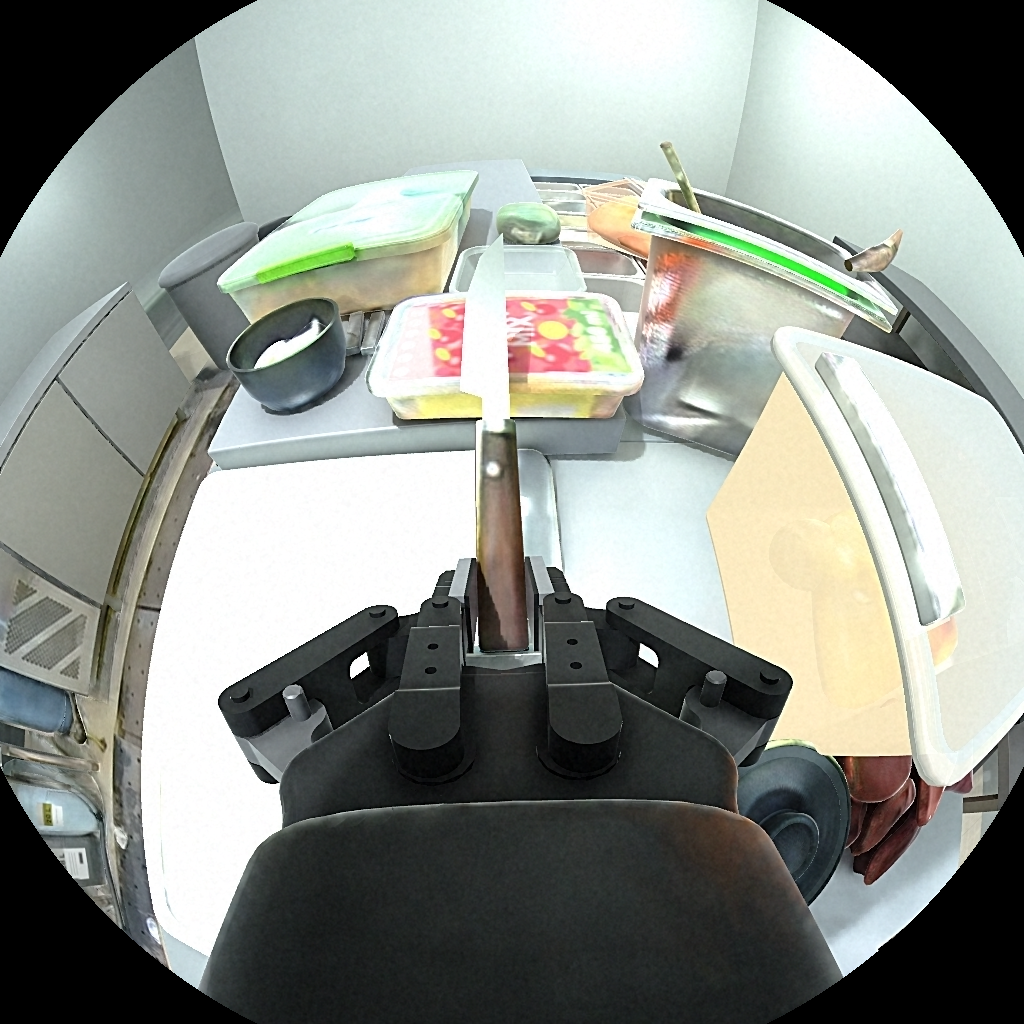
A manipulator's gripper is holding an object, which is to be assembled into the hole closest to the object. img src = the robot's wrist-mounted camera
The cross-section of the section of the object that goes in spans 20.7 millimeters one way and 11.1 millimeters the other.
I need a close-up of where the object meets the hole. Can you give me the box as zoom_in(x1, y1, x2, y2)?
zoom_in(410, 480, 600, 670)
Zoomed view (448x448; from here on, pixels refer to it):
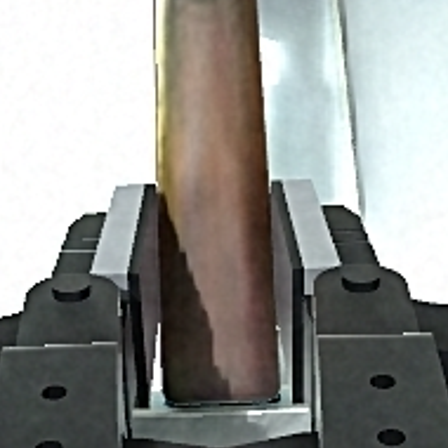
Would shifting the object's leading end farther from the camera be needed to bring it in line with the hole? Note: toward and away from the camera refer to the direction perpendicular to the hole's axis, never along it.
yes
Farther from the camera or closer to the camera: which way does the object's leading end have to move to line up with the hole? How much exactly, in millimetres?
7.3 mm farther
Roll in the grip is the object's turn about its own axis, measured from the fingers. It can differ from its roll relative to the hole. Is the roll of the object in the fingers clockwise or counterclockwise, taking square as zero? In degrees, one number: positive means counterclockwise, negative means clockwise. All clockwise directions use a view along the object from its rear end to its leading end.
-1
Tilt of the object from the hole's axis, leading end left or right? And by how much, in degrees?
0°
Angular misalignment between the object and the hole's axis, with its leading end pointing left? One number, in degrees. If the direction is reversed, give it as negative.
0
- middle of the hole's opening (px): (222, 399)
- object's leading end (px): (222, 399)
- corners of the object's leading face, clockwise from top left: (167, 395), (276, 391), (279, 403), (163, 407)
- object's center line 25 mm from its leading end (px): (216, 260)
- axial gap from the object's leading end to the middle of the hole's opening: 1.4 mm
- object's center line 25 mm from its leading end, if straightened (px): (215, 260)
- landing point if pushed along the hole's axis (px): (222, 407)
